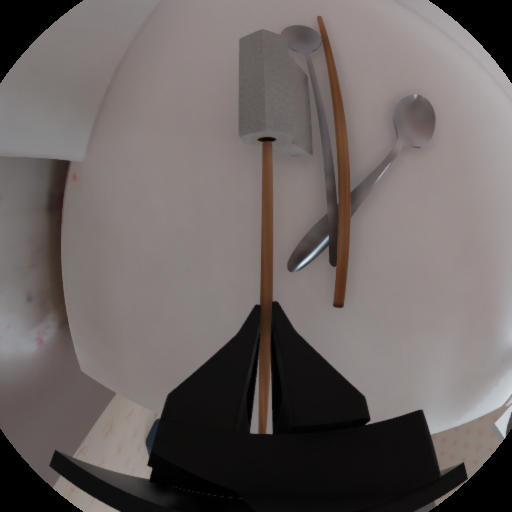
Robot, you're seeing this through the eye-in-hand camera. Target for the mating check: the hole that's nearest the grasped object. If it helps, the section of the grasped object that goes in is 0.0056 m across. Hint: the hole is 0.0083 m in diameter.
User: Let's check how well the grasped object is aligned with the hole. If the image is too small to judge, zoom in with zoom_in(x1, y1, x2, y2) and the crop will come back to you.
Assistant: zoom_in(210, 110, 310, 210)
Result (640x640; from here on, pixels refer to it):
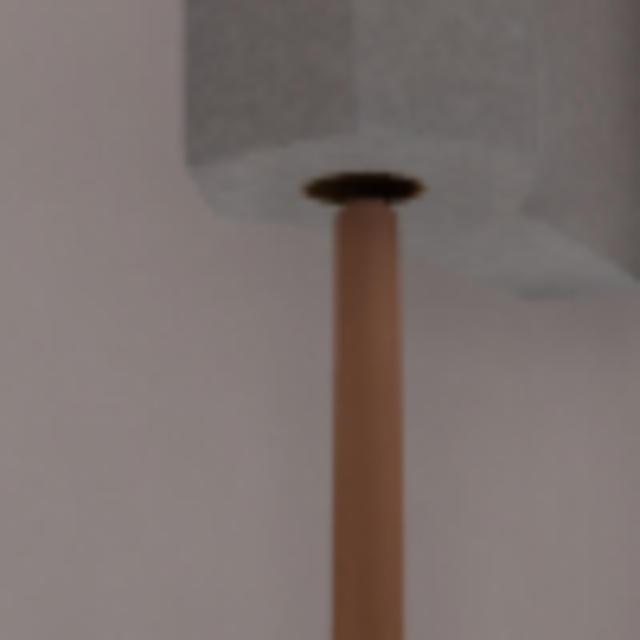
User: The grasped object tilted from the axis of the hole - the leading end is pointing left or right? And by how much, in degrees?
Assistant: Right, 1°
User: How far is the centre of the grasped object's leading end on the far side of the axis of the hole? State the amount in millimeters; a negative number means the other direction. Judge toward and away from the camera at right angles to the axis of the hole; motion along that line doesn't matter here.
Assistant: -1.6
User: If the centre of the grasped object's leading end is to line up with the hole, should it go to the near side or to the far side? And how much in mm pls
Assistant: Far side, 1.6 mm
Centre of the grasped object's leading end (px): [366, 205]
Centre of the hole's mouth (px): [363, 189]
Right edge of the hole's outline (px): [420, 189]
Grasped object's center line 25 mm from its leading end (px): [367, 538]
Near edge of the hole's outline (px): [363, 173]
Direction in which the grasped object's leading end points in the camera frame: [0.00, -0.96, -0.29]
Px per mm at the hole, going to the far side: 3.7
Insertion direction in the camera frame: [-0.01, -0.97, -0.25]
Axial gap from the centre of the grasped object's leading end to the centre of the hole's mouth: 1.7 mm
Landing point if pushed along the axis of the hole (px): [366, 183]
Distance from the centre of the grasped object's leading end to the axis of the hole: 1.6 mm
